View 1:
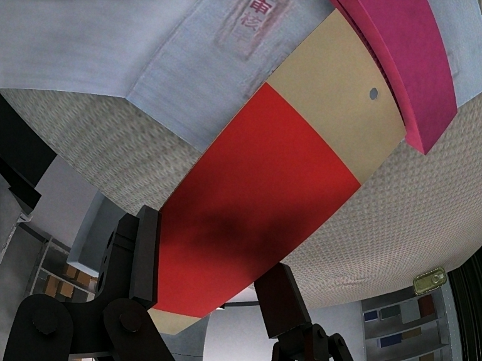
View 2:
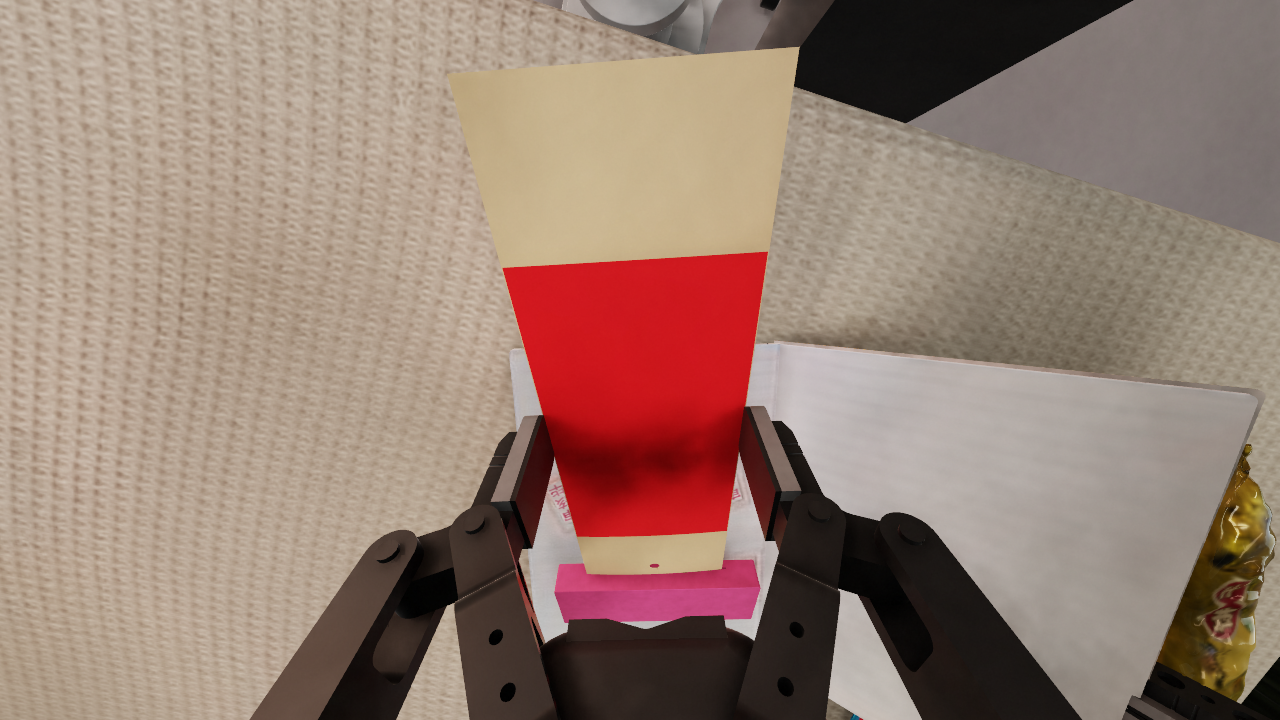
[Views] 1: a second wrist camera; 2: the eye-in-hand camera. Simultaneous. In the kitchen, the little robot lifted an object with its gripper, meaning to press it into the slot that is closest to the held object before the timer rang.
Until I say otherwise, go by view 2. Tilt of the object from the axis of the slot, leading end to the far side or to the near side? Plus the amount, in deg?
far side, 0.8°
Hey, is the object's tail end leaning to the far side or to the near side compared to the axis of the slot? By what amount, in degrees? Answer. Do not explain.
near side, 0.8°
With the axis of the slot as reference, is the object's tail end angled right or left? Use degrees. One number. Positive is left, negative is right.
+1.0
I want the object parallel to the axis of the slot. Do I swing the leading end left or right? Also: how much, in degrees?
left, 1.0°
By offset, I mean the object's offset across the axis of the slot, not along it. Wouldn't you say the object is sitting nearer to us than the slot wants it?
Yes
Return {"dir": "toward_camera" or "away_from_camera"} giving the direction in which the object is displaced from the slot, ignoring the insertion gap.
{"dir": "toward_camera"}
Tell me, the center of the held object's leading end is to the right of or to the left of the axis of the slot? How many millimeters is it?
left, 2.5 mm
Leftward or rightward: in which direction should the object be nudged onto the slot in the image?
Rightward
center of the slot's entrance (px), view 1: [382, 71]
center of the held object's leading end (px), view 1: [384, 80]
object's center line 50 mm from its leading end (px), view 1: [303, 170]
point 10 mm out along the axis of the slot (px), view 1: [368, 86]
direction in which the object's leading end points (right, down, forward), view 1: [0.65, -0.71, -0.28]
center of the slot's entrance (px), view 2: [658, 571]
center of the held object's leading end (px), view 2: [654, 572]
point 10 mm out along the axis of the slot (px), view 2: [658, 561]
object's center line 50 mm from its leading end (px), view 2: [650, 517]
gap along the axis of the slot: 2.7 mm
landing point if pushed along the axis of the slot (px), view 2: [654, 575]
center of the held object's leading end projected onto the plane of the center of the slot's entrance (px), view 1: [388, 76]
